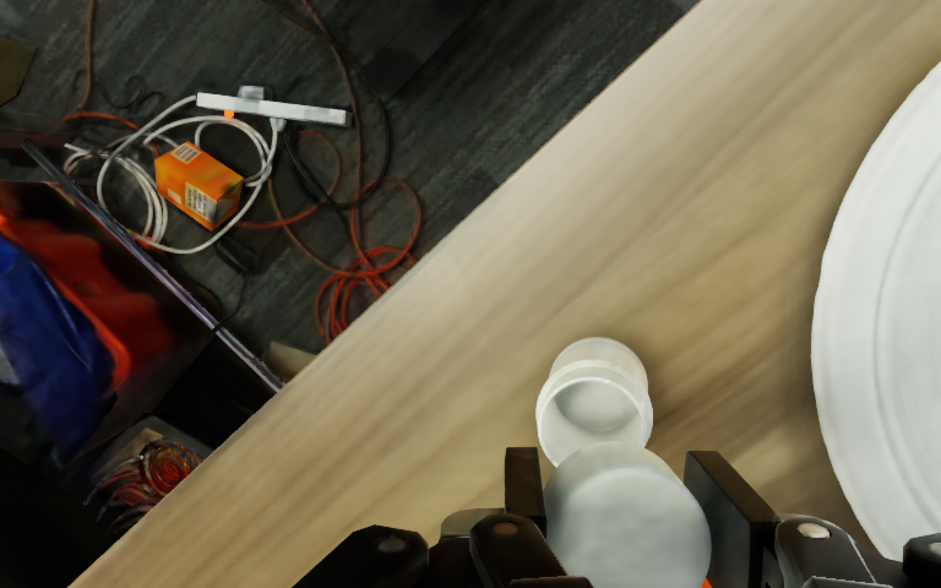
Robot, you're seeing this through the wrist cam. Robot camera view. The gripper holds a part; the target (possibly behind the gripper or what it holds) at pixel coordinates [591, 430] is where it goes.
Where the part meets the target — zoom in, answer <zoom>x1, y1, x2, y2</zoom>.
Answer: <zoom>520, 278, 830, 588</zoom>
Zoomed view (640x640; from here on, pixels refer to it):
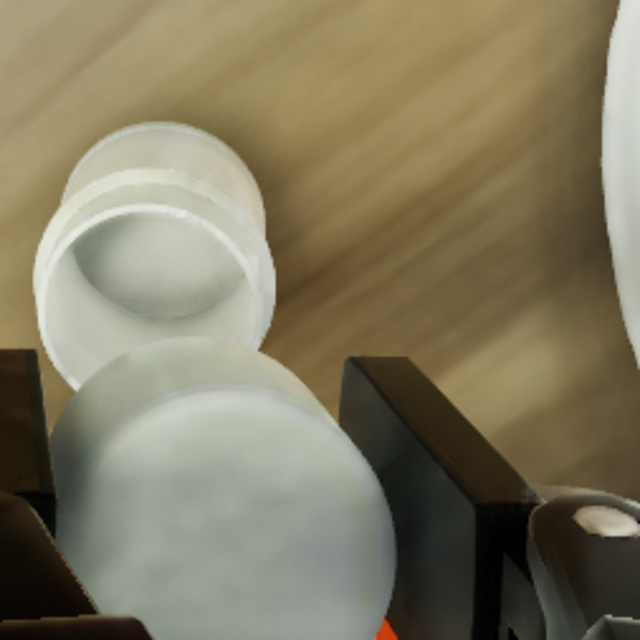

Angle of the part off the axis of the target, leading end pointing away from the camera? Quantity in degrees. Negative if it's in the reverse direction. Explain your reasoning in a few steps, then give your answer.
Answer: Leading end at (191, 486)
20 mm back along its center line: (230, 562)
If it were straight, that would be at (190, 579)
The difference has a component of 19.7 px nearer to the camera
At about 9.9 px/mm, that's 19.7 / 9.9 = 2.0 mm
Its back end leans asin(2.0 / 20) = 6° that way, so its leading end points further from the camera
Final answer: 6

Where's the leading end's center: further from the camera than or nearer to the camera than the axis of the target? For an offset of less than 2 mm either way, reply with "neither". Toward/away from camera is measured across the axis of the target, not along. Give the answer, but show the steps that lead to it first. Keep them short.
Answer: Leading end at (191, 486), target at (149, 314)
Gap along the axis ≈ 37.4 mm
Pushed straight on, it lands at (194, 362)
Its miss has a component of 43.7 px further from the camera
Scale that way ≈ 7.27 px/mm
Offset = 43.7 / 7.27 = 6.0 mm
Final answer: Further

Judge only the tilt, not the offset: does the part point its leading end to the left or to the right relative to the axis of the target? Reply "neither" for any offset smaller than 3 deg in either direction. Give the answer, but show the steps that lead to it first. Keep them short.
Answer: Leading end at (191, 486)
20 mm back along its center line: (230, 562)
If it were straight, that would be at (190, 579)
The difference has a component of 39.7 px to the right
At about 10.88 px/mm, that's 39.7 / 10.88 = 3.6 mm
Its back end leans asin(3.6 / 20) = 10° that way, so its leading end points to the left
Final answer: Left

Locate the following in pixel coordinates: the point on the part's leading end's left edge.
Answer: (39, 478)

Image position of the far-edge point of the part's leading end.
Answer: (185, 635)

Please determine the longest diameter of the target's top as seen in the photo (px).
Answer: 228 px

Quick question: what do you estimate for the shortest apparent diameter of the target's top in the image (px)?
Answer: 215 px

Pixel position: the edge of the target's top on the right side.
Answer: (265, 325)

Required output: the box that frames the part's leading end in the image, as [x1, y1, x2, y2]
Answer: [40, 336, 343, 635]

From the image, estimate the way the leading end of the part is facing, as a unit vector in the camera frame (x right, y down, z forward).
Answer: [0.01, -0.05, 1.00]

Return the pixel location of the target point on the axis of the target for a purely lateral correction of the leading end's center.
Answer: (137, 427)
